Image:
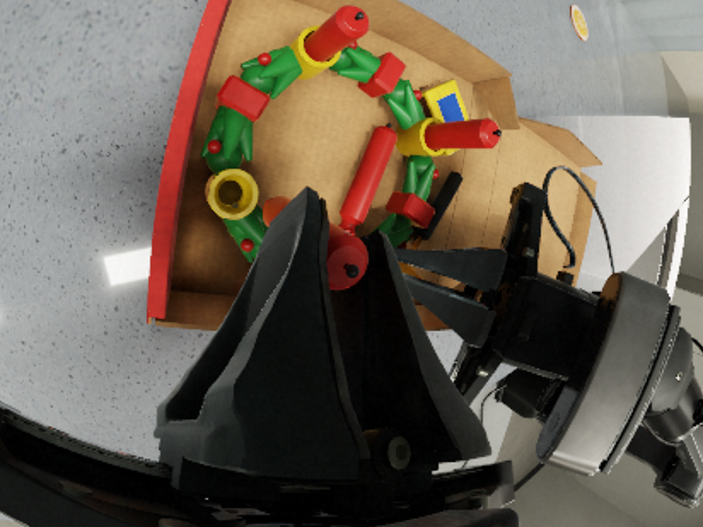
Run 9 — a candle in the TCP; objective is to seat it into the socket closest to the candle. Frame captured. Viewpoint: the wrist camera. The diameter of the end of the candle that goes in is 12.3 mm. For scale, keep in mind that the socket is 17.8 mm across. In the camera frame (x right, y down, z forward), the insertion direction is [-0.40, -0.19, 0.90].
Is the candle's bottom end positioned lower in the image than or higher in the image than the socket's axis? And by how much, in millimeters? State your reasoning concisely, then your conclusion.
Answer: Leading end at (274, 209), socket at (233, 194)
Gap along the axis ≈ 2.4 mm
Pushed straight in, it lands at (273, 208)
Its miss has a component of 16.6 px down in the image
Scale that way ≈ 2.1 px/mm
Offset = 16.6 / 2.1 = 7.9 mm
So: lower, 7.9 mm

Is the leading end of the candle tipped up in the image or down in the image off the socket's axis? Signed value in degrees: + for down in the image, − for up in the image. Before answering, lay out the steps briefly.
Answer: Leading end at (274, 209)
50 mm back along its center line: (309, 237)
If it were straight, that would be at (312, 226)
The difference has a component of 11.0 px down in the image
At about 2.91 px/mm, that's 11.0 / 2.91 = 3.8 mm
Its rear end leans asin(3.8 / 50) = 4° that way, so its leading end points up in the image
So: -4

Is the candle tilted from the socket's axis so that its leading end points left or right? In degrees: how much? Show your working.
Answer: Leading end at (274, 209)
50 mm back along its center line: (309, 237)
If it were straight, that would be at (312, 226)
The difference has a component of 2.9 px left
At about 2.78 px/mm, that's 2.9 / 2.78 = 1.0 mm
Its rear end leans asin(1.0 / 50) = 1° that way, so its leading end points right
So: right, 1°

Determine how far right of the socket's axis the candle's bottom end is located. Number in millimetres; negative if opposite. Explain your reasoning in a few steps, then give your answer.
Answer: Leading end at (274, 209), socket at (233, 194)
Gap along the axis ≈ 2.4 mm
Pushed straight in, it lands at (273, 208)
Its miss has a component of 39.3 px right
Scale that way ≈ 2.06 px/mm
Offset = 39.3 / 2.06 = 19.1 mm
So: 19.1

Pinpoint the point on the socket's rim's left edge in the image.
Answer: (213, 195)

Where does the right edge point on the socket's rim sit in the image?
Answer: (253, 193)

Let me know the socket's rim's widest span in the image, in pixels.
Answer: 40 px

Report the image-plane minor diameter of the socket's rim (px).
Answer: 38 px

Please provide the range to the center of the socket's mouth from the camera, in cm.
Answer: 15.7 cm

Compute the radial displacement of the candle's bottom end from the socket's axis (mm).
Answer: 20.6 mm
